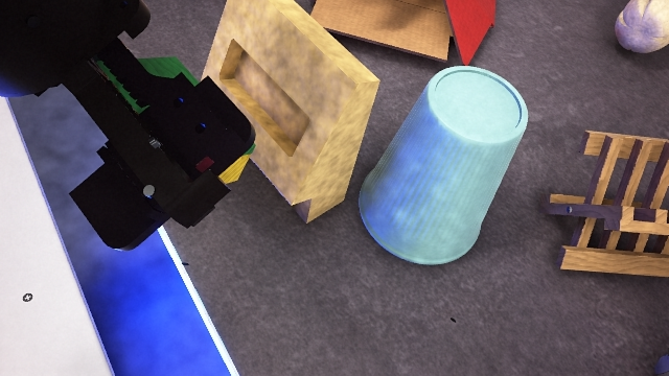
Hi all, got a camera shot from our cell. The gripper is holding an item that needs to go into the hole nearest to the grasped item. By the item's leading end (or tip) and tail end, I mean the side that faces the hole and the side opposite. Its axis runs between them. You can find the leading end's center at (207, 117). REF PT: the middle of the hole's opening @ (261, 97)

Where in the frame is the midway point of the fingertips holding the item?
(164, 132)
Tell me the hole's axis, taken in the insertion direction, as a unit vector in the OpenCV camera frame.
[0.65, -0.22, 0.73]
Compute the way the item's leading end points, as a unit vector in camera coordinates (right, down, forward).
[0.60, -0.24, 0.77]
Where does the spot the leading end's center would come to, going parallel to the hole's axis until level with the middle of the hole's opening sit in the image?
(256, 109)
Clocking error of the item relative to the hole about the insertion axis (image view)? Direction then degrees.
CW 2 deg
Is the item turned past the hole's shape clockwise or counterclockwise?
clockwise
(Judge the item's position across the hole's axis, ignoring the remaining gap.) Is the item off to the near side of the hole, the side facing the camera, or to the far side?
far
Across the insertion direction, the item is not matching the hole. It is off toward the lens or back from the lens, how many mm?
Back from the lens, 6.2 mm.
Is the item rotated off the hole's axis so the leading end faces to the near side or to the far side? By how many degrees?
4 degrees to the far side
